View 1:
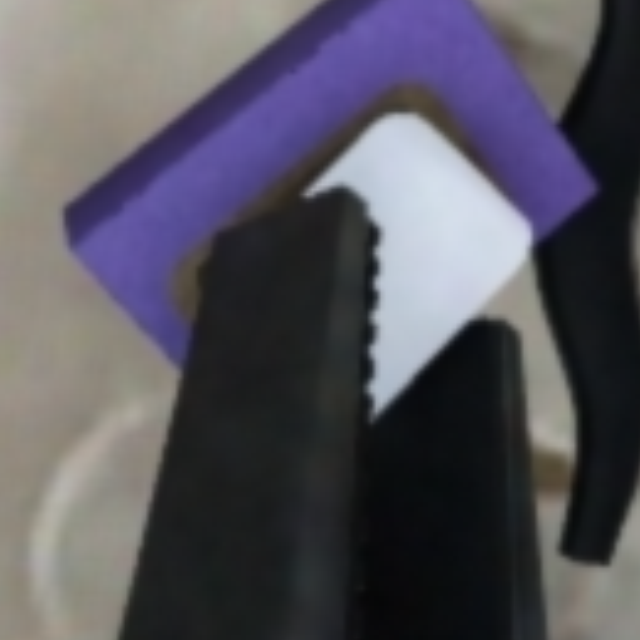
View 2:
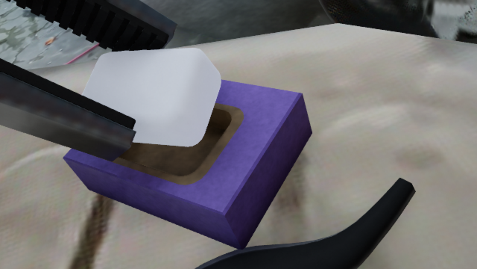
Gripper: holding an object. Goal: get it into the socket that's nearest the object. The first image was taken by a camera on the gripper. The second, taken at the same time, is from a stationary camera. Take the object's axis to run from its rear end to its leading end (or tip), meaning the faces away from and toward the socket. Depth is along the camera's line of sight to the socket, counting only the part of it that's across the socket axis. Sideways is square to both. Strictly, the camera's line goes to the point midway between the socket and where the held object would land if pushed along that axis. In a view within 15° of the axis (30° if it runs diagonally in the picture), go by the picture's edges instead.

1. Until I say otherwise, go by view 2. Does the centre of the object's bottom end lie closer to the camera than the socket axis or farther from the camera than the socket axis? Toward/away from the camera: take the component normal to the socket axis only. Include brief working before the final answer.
View 2: leading end at (161, 109), socket at (162, 131)
View 1: leading end at (344, 247), socket at (349, 250)
Let g be the gap along the axis, d the offset away from view 2's camera, and s the offset to the right in view 2
s ≈ 3.0 mm
In view 2 it looks 6.0 mm out along the axis: 0.78 g + 0.63 d - 0.01 s = 6.0
In view 1 it looks -0.8 mm out along the axis: 0.45 g - 0.52 d - 0.73 s = -0.8
Solving: g = 5.8 mm, d = 2.4 mm
So: farther
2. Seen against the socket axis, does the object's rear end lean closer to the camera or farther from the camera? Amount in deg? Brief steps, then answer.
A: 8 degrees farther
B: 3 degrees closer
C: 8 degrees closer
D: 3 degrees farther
Leading end at (161, 109)
10 mm back along its center line: (143, 92)
If it were straight, that would be at (148, 85)
The difference has a component of 2.6 px closer to the camera
At about 1.92 px/mm, that's 2.6 / 1.92 = 1.4 mm
Its rear end leans asin(1.4 / 10) = 8° that way, so its leading end points farther from the camera
So: C
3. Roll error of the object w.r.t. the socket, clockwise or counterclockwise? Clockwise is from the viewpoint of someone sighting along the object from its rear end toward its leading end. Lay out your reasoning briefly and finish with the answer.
Across its leading end, its midline runs from (148, 145) to (174, 75)
Matched to the socket, that would run from (143, 144) to (179, 76)
So it's rolled about 9° counterclockwise
So: counterclockwise
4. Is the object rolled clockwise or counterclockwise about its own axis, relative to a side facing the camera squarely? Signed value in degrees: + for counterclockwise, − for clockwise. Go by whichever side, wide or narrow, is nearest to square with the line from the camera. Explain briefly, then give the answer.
Across its leading end, its midline runs from (148, 145) to (174, 75)
Square to the camera, that would run from (134, 138) to (189, 80)
So it's rolled about 31° counterclockwise
So: 31
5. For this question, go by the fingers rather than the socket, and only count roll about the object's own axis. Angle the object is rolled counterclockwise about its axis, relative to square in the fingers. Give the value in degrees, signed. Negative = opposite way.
-1
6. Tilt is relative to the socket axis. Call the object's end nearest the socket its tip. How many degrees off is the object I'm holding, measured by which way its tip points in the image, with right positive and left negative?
14°
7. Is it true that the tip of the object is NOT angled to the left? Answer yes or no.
yes
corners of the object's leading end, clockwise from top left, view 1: (393, 96), (487, 192), (300, 385), (186, 307)
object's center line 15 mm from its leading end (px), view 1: (393, 310)
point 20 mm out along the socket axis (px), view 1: (395, 305)
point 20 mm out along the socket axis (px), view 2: (135, 83)
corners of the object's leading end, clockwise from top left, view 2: (128, 76), (226, 75), (201, 150), (101, 141)
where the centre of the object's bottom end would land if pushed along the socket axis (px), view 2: (169, 122)
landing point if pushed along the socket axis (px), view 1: (332, 233)
